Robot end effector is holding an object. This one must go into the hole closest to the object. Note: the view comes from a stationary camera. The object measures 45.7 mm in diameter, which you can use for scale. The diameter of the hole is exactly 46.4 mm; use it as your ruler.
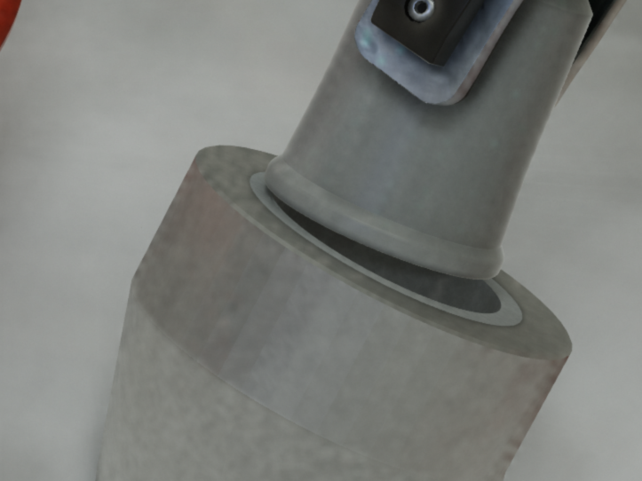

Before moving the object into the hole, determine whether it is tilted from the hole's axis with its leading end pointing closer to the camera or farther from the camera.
closer
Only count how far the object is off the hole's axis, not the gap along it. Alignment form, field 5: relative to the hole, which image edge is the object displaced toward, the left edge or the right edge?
Left edge
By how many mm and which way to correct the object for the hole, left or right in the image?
2.7 mm right
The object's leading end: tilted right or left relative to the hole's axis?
right
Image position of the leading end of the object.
(379, 229)
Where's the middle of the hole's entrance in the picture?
(386, 247)
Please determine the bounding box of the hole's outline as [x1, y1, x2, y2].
[271, 183, 500, 313]
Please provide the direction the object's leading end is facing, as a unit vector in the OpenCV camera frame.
[-0.39, 0.91, 0.16]
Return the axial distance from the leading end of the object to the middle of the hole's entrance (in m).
0.0022
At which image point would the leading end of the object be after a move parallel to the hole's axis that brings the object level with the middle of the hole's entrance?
(373, 240)
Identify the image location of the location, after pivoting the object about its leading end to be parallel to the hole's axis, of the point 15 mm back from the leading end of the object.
(417, 156)
